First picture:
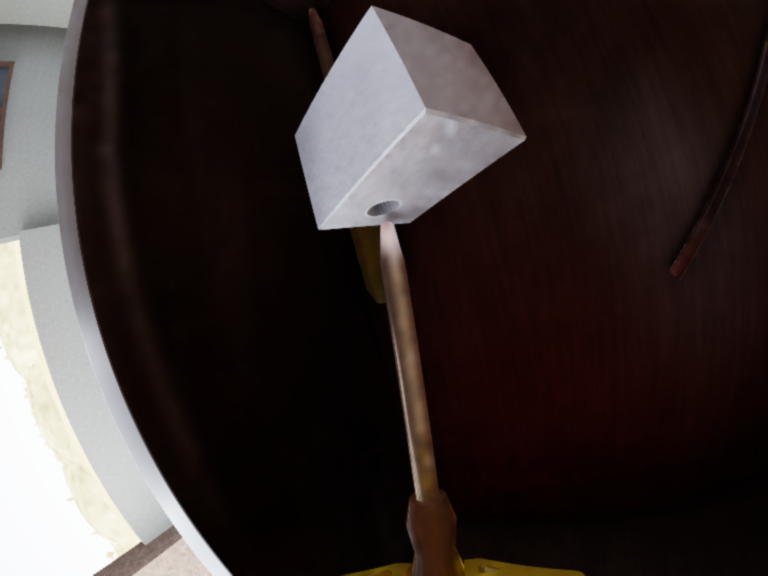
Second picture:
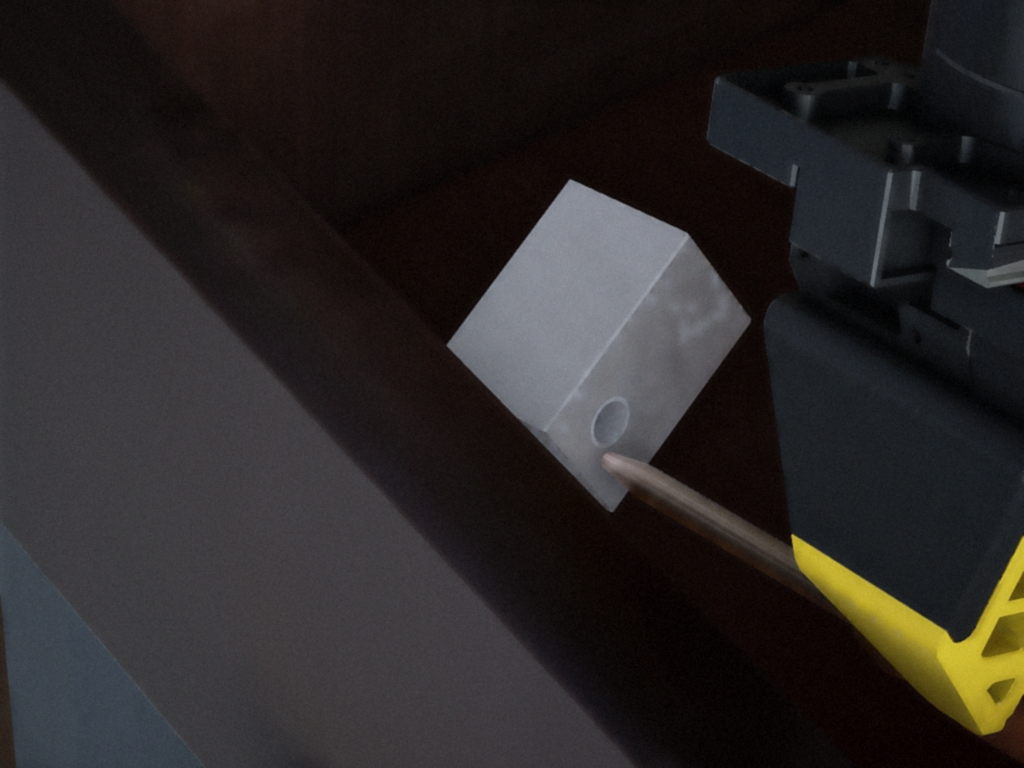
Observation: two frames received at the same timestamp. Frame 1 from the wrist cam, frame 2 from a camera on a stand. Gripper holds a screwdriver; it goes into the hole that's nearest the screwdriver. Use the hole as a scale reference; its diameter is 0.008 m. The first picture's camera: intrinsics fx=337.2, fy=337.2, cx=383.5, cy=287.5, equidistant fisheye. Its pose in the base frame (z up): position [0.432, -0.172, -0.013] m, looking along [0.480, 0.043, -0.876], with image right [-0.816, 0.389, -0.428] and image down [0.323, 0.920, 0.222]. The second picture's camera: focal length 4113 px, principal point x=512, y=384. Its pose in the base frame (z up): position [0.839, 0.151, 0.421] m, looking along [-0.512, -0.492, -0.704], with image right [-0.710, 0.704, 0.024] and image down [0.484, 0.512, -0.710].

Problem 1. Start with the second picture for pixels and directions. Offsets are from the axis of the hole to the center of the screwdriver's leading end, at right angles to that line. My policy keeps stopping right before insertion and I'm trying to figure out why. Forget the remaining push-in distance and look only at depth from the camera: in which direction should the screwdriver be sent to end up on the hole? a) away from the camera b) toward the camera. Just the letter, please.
b

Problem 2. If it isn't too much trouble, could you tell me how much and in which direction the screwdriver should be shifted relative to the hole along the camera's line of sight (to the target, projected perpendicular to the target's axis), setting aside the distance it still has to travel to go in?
2.1 mm toward the camera

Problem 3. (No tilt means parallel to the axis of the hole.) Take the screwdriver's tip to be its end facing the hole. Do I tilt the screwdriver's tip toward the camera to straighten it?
Yes.

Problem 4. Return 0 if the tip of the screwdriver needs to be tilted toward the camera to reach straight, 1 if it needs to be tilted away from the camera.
0

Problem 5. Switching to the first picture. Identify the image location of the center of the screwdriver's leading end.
x=386, y=223

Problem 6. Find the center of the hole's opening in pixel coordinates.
x=383, y=208

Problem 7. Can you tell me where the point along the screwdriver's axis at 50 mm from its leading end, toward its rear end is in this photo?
x=416, y=422

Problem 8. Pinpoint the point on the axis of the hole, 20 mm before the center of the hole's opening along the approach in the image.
x=409, y=288

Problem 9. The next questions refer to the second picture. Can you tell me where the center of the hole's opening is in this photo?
x=610, y=422

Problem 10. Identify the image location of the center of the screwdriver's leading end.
x=608, y=460

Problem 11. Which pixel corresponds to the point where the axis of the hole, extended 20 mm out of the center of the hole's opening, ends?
x=693, y=464

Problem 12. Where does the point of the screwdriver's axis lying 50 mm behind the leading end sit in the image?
x=791, y=568

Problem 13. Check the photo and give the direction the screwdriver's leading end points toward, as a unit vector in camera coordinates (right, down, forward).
[-0.59, -0.34, 0.73]

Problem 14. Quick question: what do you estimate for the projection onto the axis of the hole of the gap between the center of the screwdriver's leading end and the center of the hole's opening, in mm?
1.7 mm

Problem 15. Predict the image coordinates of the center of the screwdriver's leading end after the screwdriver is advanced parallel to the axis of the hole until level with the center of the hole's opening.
x=601, y=456

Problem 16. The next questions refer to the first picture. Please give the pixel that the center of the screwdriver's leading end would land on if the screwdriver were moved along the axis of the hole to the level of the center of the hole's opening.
x=384, y=217
